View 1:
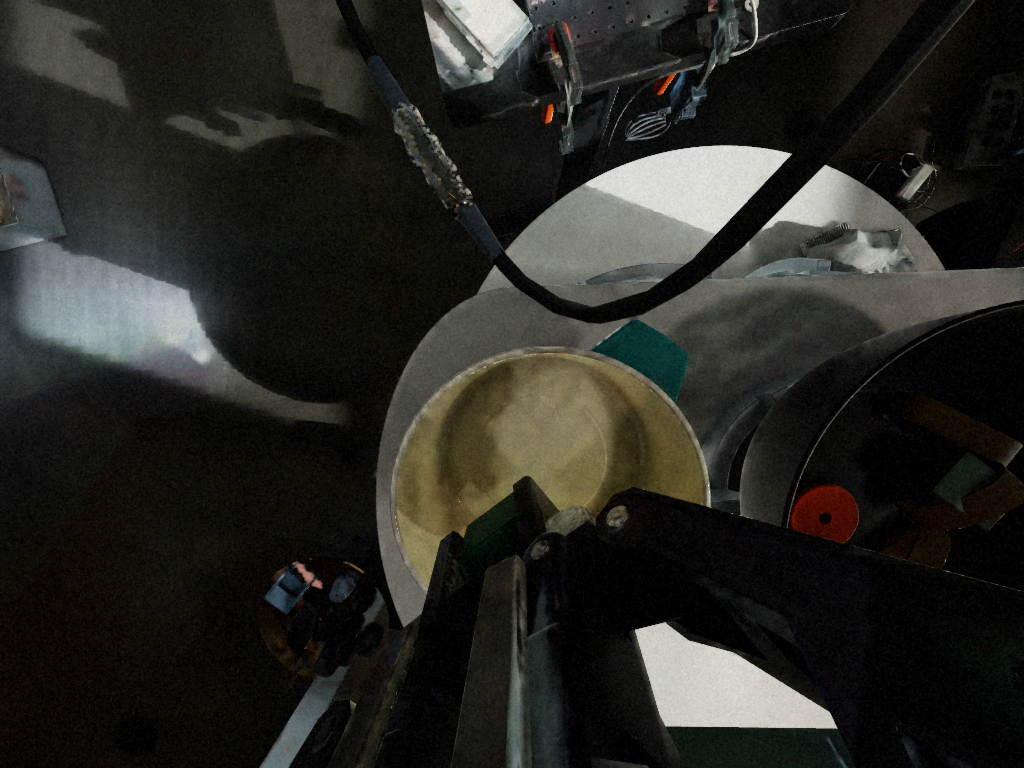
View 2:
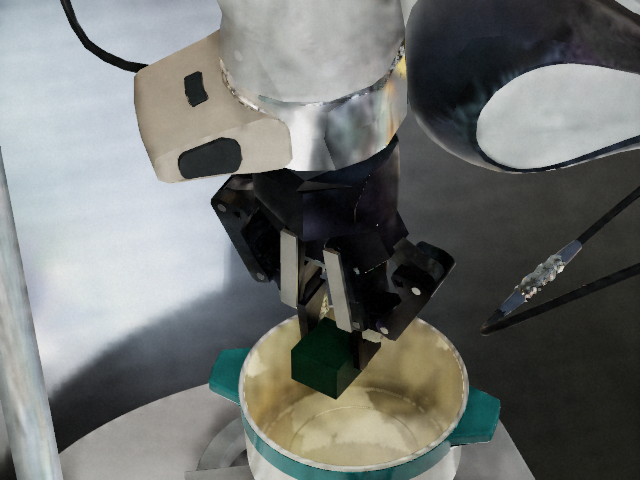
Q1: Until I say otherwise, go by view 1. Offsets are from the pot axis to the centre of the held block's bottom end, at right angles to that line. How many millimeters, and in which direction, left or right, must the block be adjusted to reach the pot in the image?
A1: 10.5 mm, right
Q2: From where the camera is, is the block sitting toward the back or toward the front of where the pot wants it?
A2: back
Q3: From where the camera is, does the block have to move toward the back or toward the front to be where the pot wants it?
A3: front
